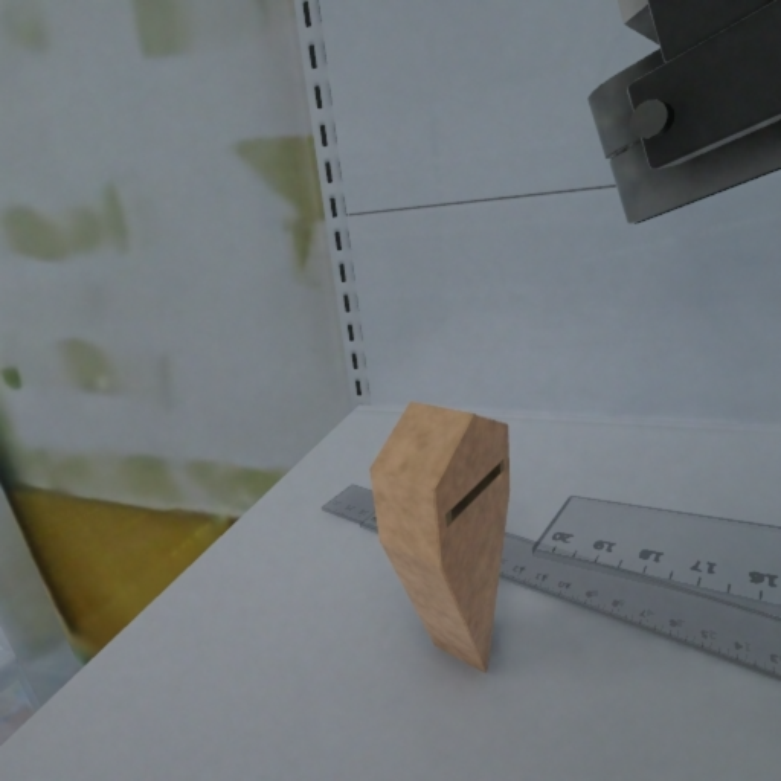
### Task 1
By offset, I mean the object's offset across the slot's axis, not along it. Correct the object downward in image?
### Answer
No
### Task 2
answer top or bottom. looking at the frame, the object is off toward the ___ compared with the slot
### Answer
bottom
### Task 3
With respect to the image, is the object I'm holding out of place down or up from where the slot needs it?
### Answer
down
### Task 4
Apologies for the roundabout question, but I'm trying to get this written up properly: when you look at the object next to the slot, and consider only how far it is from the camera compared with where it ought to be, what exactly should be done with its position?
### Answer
Move it farther from the camera
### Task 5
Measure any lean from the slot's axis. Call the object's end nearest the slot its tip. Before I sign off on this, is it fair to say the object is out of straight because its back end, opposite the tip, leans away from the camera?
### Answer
No
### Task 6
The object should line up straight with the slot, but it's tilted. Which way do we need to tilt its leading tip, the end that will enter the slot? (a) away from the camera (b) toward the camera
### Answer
b
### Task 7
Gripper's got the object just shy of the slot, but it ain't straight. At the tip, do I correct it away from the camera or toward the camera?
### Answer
Toward
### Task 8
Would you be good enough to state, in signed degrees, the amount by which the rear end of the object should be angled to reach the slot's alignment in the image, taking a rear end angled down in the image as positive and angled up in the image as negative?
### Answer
+6°
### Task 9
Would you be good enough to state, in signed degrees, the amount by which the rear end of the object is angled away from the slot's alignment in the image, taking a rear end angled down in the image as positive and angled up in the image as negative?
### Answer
-6°
